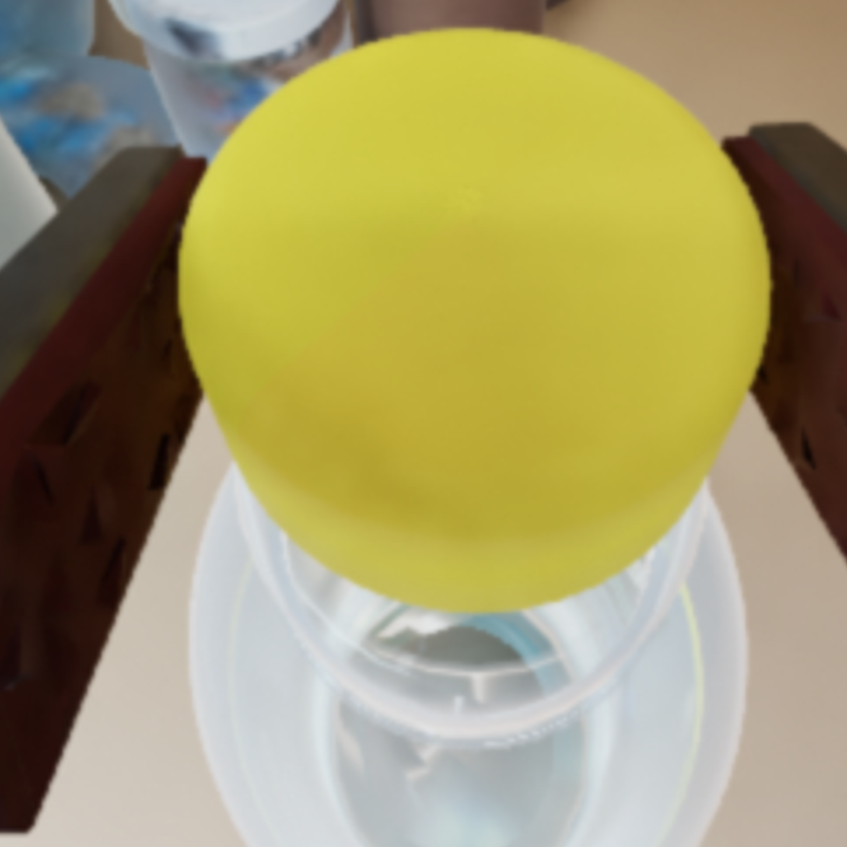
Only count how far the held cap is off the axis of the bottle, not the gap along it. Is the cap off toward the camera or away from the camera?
away from the camera
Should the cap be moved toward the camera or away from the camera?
toward the camera
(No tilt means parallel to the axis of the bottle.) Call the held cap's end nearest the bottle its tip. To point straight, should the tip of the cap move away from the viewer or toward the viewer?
away
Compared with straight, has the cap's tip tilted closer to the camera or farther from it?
Closer to the camera.
